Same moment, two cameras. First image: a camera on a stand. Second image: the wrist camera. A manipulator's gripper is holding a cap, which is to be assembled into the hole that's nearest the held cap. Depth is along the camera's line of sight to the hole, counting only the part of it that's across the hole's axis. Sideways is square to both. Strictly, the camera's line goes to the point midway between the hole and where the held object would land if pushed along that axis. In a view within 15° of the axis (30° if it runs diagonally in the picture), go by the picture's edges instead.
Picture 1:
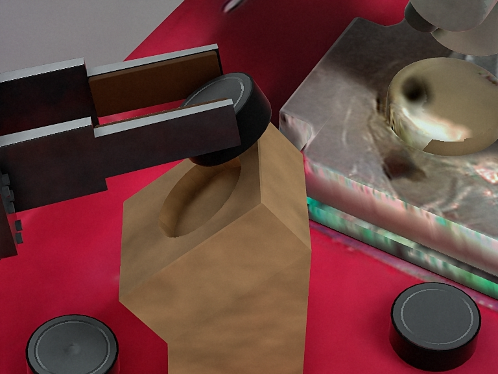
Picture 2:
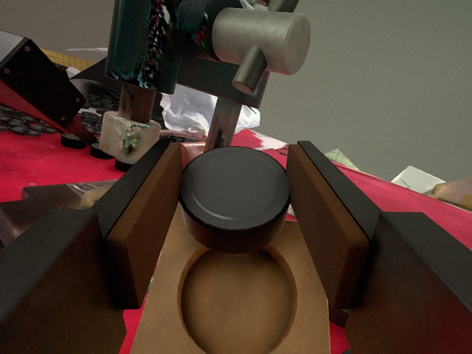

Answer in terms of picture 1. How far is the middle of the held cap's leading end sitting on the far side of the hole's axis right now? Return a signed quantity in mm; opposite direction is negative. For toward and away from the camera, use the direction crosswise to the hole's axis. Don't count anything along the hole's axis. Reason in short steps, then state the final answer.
Leading end at (231, 133), hole at (199, 194)
Gap along the axis ≈ 10.1 mm
Pushed straight in, it lands at (249, 151)
Its miss has a component of 6.7 px nearer to the camera
Scale that way ≈ 1.3 px/mm
Offset = 6.7 / 1.3 = 5.2 mm
Final answer: -5.2
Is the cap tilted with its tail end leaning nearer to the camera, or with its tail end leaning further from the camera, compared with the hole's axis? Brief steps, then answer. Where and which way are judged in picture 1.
Leading end at (231, 133)
10 mm back along its center line: (216, 113)
If it were straight, that would be at (213, 115)
The difference has a component of 0.3 px nearer to the camera
At about 1.25 px/mm, that's 0.3 / 1.25 = 0.2 mm
Its tail end leans asin(0.2 / 10) = 1° that way, so its leading end points further from the camera
Final answer: Nearer
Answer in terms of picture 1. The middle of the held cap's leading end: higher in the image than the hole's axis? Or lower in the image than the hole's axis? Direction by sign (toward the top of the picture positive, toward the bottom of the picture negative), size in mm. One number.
+23.4
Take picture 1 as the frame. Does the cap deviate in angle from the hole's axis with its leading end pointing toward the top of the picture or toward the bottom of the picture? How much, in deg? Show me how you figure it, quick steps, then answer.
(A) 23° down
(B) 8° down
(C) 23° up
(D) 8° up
Leading end at (231, 133)
10 mm back along its center line: (216, 113)
If it were straight, that would be at (213, 115)
The difference has a component of 4.0 px toward the top of the picture
At about 2.87 px/mm, that's 4.0 / 2.87 = 1.4 mm
Its tail end leans asin(1.4 / 10) = 8° that way, so its leading end points toward the bottom of the picture
Final answer: B
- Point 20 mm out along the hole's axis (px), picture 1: (162, 159)
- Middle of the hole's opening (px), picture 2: (237, 290)
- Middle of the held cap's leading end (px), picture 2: (234, 209)
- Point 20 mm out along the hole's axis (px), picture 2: (240, 274)
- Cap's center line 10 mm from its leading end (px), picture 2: (234, 190)
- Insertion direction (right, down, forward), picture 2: [-0.04, 0.56, 0.82]
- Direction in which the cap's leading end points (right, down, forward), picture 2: [-0.02, 0.68, 0.74]
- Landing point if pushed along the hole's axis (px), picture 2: (233, 221)
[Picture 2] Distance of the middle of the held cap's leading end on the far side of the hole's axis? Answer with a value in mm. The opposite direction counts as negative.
+23.6
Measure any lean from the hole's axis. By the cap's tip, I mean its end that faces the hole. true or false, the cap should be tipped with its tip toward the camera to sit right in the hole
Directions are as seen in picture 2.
false
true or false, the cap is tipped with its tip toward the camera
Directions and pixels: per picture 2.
true
